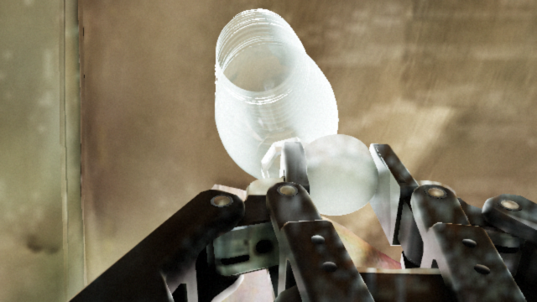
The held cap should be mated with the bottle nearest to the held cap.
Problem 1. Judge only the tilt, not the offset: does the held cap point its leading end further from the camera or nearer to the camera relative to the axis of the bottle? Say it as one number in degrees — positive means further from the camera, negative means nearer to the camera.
-3

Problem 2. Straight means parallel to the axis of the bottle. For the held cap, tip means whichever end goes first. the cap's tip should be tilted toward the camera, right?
no

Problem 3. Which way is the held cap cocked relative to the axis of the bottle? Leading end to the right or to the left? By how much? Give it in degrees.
5 degrees right

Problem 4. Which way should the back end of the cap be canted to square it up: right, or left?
It should be canted right.

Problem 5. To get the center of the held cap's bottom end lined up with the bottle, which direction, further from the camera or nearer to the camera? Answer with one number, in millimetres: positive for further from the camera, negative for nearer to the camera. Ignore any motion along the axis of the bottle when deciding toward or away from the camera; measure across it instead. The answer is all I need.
+0.5
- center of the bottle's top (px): (293, 173)
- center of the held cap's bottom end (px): (333, 167)
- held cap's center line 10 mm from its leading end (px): (337, 182)
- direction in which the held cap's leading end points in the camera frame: [-0.03, -0.53, 0.85]
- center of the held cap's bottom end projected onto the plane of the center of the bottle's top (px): (330, 159)
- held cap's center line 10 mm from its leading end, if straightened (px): (339, 181)
